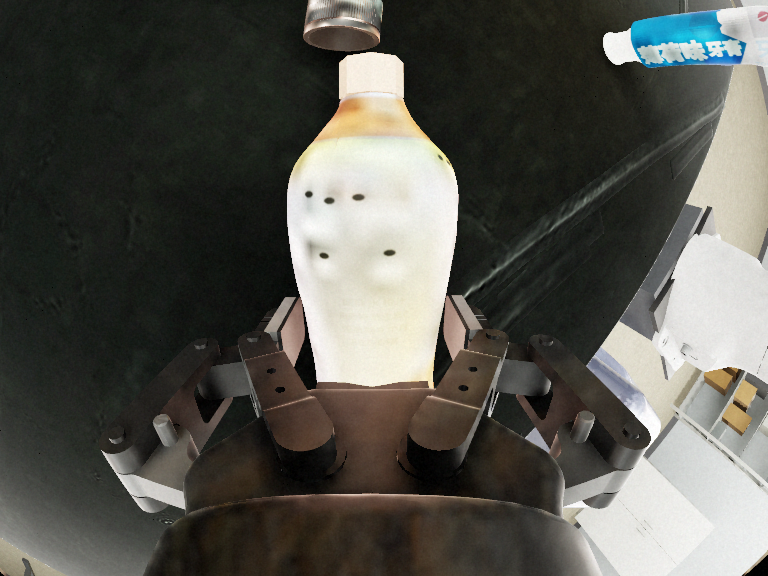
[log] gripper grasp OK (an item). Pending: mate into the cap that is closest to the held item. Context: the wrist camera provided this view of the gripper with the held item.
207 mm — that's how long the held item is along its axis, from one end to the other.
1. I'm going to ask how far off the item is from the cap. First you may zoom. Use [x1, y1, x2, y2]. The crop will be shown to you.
[240, 0, 590, 350]
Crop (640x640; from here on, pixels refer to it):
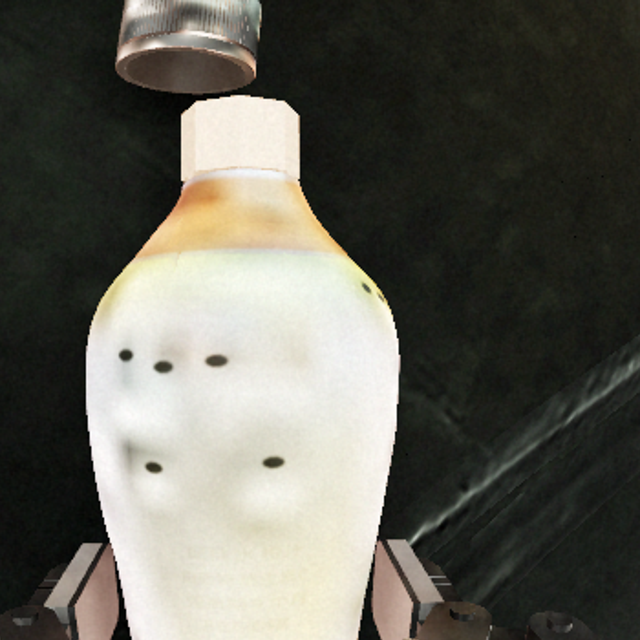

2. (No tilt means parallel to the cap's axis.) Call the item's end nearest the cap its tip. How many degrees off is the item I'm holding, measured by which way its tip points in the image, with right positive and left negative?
-5°

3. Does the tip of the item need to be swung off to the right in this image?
Yes.

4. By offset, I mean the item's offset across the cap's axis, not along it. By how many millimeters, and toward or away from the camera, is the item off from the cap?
3.1 mm toward the camera.

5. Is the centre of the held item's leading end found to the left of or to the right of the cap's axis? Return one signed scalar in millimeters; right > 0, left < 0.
12.7
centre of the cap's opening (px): [185, 71]
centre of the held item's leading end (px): [239, 113]
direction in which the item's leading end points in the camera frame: [0.00, -0.94, -0.35]
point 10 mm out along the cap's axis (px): [181, 111]
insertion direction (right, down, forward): [0.08, -0.93, -0.36]
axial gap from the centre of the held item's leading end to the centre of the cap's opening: 10.4 mm
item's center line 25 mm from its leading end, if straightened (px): [230, 221]
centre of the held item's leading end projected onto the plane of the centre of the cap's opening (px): [243, 71]
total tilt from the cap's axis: 5°
